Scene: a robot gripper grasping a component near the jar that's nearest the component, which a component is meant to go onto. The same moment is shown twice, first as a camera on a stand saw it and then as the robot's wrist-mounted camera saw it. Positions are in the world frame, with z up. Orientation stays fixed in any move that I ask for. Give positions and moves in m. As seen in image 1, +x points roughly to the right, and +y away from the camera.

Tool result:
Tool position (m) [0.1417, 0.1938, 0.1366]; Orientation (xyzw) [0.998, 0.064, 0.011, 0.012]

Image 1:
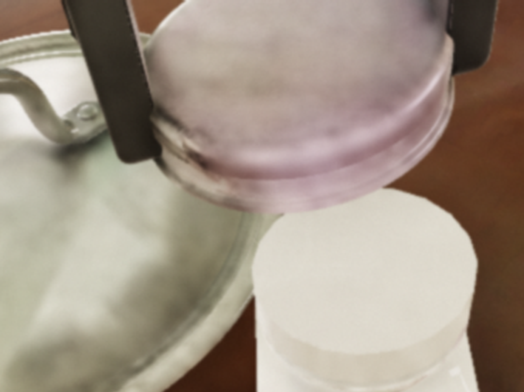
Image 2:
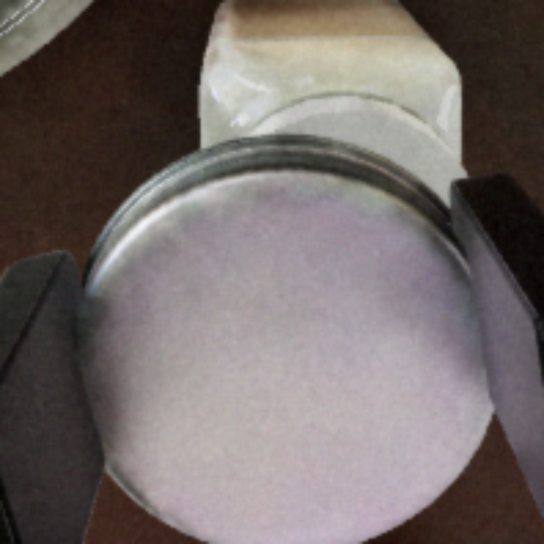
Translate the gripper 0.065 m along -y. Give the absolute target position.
[0.1417, 0.1288, 0.1366]
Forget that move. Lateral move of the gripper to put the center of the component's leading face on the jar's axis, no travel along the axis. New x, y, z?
[0.1513, 0.1898, 0.1366]
